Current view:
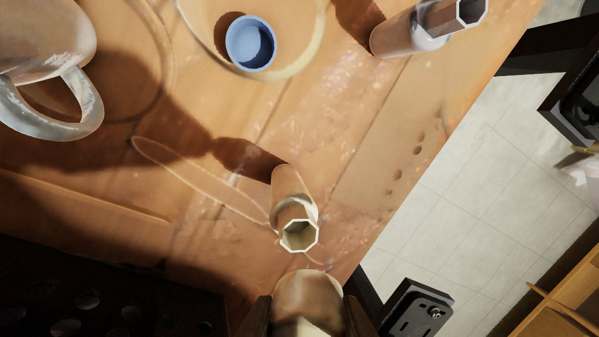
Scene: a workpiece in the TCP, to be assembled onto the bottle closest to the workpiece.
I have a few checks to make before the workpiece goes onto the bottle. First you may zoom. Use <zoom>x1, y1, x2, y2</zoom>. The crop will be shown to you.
<zoom>230, 167, 400, 337</zoom>
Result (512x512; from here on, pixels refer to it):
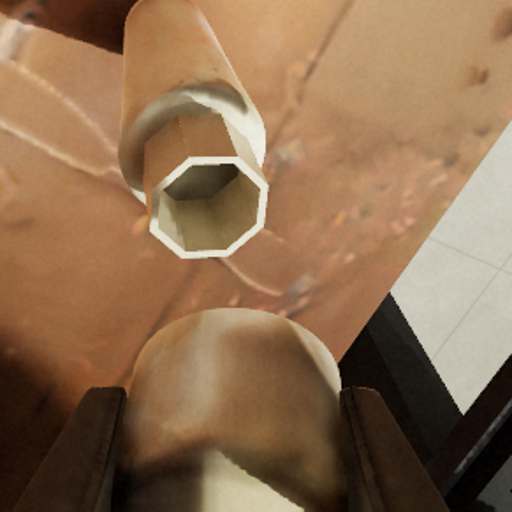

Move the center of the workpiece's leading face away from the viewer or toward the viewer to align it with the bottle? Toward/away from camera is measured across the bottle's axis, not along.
toward

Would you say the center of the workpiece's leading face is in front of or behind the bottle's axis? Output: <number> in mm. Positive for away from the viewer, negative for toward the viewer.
2.9

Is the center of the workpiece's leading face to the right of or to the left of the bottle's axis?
left

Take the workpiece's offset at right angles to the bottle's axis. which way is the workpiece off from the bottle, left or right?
left

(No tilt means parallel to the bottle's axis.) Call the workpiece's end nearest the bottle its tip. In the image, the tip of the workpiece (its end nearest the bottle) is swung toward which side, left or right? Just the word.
right

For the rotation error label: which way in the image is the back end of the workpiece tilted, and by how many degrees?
Left, 15°
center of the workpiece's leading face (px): [236, 379]
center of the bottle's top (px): [209, 208]
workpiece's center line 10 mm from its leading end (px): [232, 450]
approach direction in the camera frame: [-0.17, -0.32, 0.93]
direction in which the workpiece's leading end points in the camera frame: [0.08, -0.37, 0.93]
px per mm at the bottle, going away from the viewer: 4.7
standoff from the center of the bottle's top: 33.8 mm
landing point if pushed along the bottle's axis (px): [197, 225]
